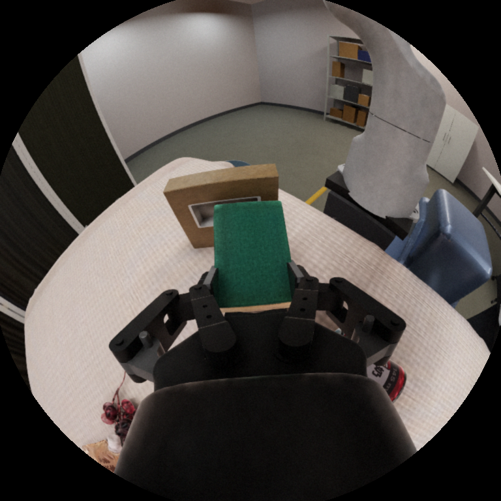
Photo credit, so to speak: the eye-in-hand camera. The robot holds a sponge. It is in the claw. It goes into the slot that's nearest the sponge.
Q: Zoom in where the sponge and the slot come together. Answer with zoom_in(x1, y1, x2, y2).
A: zoom_in(170, 150, 360, 340)
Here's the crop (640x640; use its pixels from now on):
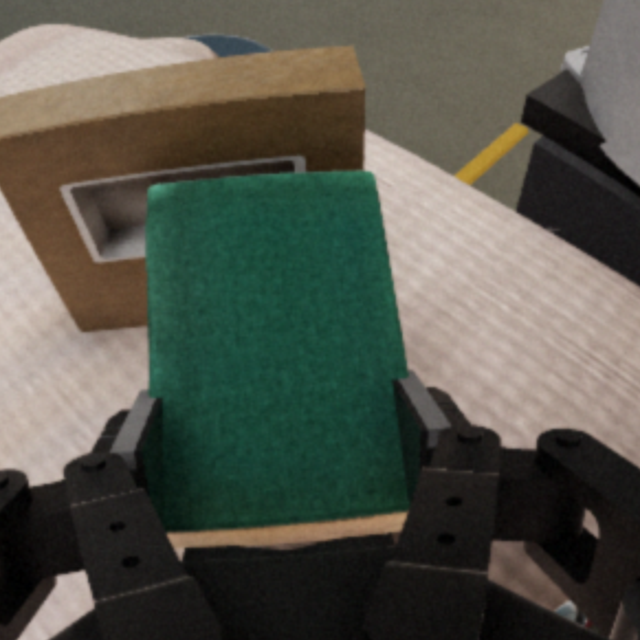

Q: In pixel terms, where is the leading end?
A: (262, 203)

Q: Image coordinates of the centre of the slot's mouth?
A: (188, 212)

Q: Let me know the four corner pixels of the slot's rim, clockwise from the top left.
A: (68, 187), (295, 159), (301, 238), (100, 259)

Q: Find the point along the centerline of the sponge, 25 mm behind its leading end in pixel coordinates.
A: (267, 273)

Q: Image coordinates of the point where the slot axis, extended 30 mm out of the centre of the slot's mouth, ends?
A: (184, 285)

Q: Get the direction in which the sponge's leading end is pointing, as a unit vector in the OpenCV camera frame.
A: [-0.07, -0.91, 0.41]

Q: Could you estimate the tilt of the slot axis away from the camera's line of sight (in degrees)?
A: 44

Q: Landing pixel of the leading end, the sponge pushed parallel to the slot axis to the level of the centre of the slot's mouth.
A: (261, 195)

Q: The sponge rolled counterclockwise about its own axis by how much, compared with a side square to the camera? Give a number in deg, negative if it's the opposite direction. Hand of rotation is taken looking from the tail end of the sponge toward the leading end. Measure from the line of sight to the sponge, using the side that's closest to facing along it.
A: 0

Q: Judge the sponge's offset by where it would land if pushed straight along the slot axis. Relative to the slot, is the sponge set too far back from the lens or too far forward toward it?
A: Too far forward toward the lens, 7.6 mm.

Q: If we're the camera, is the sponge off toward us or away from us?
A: toward us

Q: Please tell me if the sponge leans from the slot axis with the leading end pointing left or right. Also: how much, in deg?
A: 2 degrees left

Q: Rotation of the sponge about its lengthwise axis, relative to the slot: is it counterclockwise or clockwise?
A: Clockwise

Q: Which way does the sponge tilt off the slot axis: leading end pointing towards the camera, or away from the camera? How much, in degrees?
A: 9 degrees towards

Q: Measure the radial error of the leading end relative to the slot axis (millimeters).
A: 24.2
